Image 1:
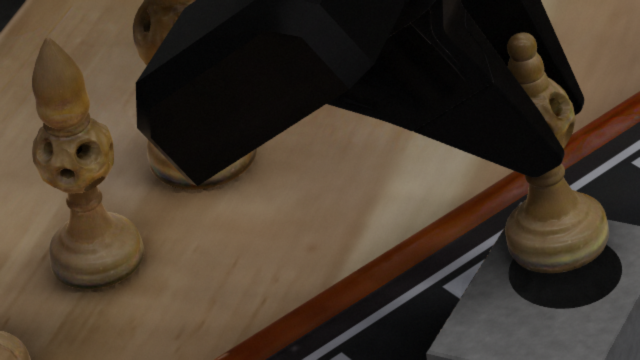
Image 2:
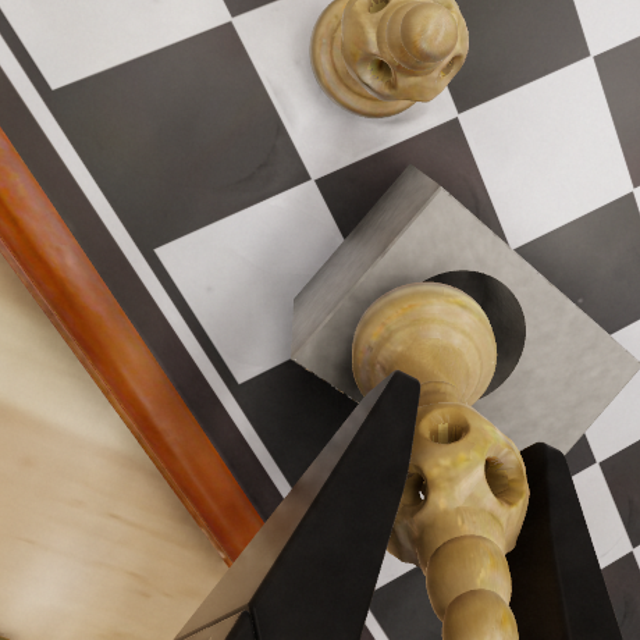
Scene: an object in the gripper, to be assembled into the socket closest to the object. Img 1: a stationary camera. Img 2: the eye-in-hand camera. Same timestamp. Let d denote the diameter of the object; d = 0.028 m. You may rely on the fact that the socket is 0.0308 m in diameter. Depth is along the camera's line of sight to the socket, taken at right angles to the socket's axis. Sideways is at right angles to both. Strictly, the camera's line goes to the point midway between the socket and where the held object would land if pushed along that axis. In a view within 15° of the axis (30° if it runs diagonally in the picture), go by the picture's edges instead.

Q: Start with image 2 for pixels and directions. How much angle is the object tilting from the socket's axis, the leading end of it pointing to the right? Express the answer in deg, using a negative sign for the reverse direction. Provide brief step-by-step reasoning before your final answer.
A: Leading end at (423, 341)
50 mm back along its center line: (451, 530)
If it were straight, that would be at (497, 501)
The difference has a component of 54.1 px to the left
At about 8.19 px/mm, that's 54.1 / 8.19 = 6.6 mm
Its back end leans asin(6.6 / 50) = 8° that way, so its leading end points to the right
Final answer: +8
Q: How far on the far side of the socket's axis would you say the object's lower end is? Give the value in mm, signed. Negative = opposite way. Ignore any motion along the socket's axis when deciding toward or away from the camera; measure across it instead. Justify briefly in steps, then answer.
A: Image 2: leading end at (423, 341), socket at (457, 340)
Image 1: leading end at (559, 245), socket at (565, 271)
Let g be the gap along the axis, d the offset away from image 2's camera, and s the offset to the right in image 2
s ≈ -6.4 mm
In image 2 it looks -3.4 mm out along the axis: 0.46 g + 0.89 d + 0.05 s = -3.4
In image 1 it looks 7.2 mm out along the axis: 0.76 g - 0.45 d - 0.47 s = 7.2
Solving: g = 2.7 mm, d = -4.8 mm
Final answer: -4.8
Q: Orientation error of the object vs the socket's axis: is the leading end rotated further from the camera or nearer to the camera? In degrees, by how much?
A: Nearer, 1 deg
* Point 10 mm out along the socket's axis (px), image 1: (562, 242)
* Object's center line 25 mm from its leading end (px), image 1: (544, 170)
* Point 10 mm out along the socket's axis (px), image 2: (469, 360)
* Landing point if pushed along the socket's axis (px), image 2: (420, 336)
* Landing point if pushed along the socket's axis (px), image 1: (560, 252)
